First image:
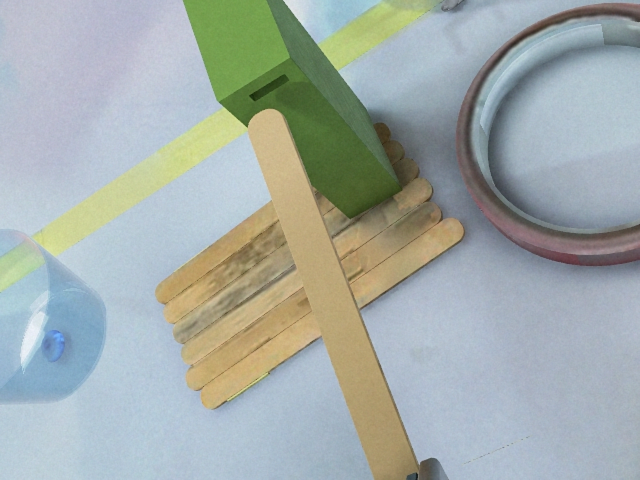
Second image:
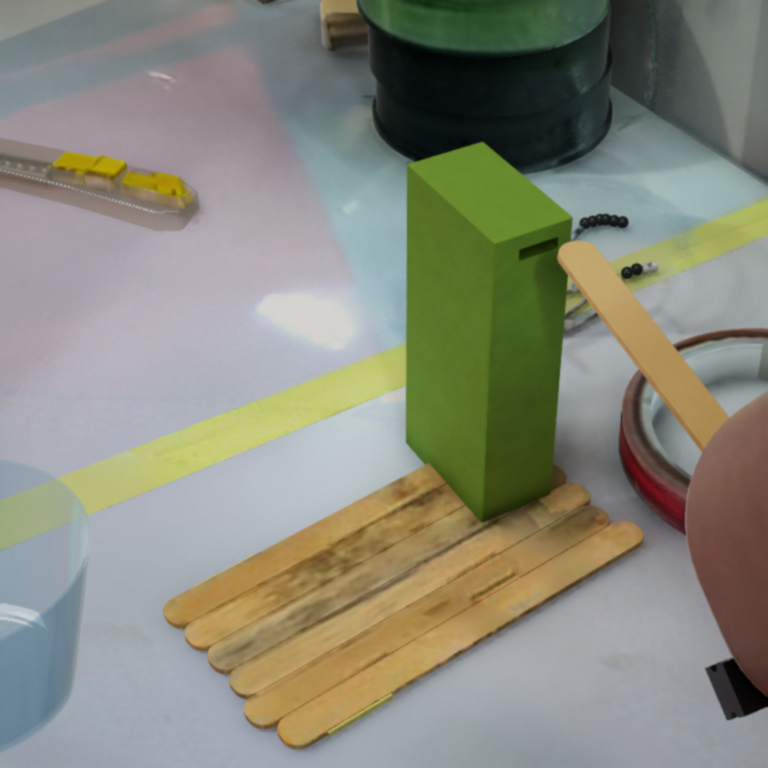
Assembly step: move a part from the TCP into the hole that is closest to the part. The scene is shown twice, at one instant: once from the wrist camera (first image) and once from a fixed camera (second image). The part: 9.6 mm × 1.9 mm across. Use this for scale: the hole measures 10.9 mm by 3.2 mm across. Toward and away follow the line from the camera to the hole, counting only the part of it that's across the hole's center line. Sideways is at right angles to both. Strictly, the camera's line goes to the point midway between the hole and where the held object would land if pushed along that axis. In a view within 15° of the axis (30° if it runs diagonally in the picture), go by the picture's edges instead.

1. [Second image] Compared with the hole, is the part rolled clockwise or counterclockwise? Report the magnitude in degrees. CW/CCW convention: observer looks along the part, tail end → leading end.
clockwise, 1°

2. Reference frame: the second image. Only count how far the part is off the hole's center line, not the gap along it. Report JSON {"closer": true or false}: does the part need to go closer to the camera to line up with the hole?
{"closer": false}

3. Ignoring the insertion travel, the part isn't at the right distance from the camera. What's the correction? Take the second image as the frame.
Move it farther from the camera.

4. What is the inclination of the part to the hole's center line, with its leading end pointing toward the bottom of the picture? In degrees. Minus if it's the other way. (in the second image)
-9

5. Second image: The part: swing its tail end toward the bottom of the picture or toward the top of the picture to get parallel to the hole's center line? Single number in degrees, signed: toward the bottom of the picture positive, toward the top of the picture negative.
-9

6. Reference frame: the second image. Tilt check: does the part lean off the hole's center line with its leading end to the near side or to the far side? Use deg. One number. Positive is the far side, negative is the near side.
-6

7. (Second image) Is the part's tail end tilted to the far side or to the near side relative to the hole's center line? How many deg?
far side, 6°
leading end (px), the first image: (261, 112)
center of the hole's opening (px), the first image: (269, 87)
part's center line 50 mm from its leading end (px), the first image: (335, 308)
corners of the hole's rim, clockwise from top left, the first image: (248, 95), (284, 73), (290, 80), (254, 101)
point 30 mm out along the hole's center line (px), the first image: (305, 180)
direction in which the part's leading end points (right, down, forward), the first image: [-0.34, -0.90, 0.28]
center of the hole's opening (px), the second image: (538, 248)
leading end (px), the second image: (569, 244)
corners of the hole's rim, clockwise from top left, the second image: (519, 249), (558, 236), (557, 247), (518, 261)
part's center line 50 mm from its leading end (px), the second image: (689, 400)
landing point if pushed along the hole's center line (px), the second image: (536, 215)
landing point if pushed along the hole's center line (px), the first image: (246, 71)
